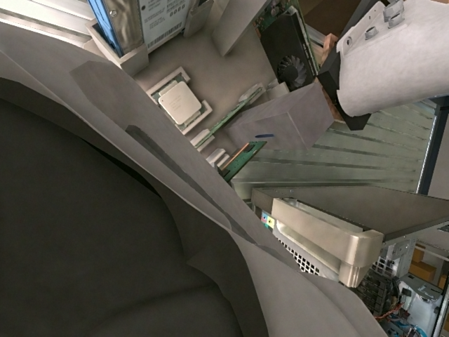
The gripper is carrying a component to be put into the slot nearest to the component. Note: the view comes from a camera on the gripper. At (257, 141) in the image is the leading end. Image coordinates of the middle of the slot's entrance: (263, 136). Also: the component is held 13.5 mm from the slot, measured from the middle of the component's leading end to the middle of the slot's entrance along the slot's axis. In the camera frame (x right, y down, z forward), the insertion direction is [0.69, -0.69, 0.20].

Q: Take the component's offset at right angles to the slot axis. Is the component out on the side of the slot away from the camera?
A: No
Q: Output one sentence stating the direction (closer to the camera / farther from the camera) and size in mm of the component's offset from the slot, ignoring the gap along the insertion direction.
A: The component is 7.7 mm closer to the camera.
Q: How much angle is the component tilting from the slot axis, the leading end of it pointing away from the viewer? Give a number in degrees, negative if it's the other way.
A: -1
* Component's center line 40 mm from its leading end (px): (231, 168)
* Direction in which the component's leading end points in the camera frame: [0.69, -0.70, 0.18]
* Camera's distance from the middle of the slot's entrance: 17.8 cm
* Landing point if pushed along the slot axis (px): (266, 133)
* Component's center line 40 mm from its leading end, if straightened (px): (231, 168)
